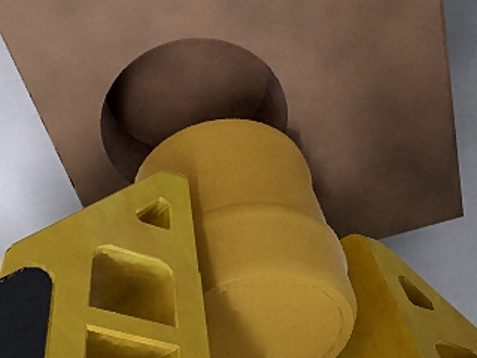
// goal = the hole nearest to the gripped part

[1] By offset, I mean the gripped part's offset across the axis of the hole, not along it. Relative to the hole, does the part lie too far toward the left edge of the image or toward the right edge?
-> It lies too far toward the right edge.

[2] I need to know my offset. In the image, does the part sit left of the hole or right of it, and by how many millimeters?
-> Right of it, 2.3 mm

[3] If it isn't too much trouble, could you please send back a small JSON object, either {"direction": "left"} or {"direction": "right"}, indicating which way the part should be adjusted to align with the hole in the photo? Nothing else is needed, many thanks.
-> {"direction": "left"}

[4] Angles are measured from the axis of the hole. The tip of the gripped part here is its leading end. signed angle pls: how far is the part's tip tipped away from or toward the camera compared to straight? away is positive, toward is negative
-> -7°

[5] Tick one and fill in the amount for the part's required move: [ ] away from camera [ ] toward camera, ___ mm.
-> Toward camera, 9.2 mm
